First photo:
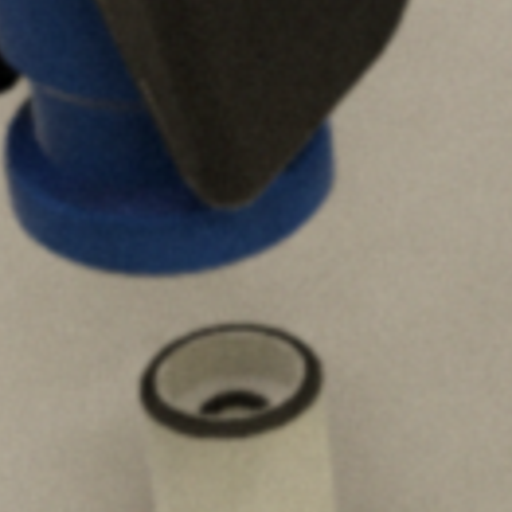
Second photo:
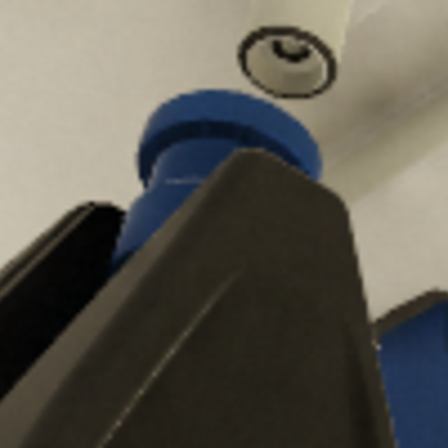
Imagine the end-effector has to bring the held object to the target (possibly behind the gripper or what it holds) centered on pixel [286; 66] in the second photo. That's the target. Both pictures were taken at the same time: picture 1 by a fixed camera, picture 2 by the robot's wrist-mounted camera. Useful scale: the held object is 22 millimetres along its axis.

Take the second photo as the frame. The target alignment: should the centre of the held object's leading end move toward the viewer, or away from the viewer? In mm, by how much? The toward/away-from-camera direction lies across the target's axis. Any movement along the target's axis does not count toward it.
2 mm toward
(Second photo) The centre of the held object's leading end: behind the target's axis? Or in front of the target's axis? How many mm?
2 mm behind
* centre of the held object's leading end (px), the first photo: [173, 188]
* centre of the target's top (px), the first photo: [229, 374]
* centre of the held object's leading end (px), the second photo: [232, 149]
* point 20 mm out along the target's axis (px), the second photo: [239, 259]
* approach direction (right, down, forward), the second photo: [0.22, -0.61, 0.76]
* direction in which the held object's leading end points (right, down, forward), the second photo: [0.22, -0.61, 0.76]
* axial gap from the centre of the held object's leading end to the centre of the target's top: 9 mm
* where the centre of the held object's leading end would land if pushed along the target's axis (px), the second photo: [253, 71]
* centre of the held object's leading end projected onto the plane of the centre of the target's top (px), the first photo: [192, 344]
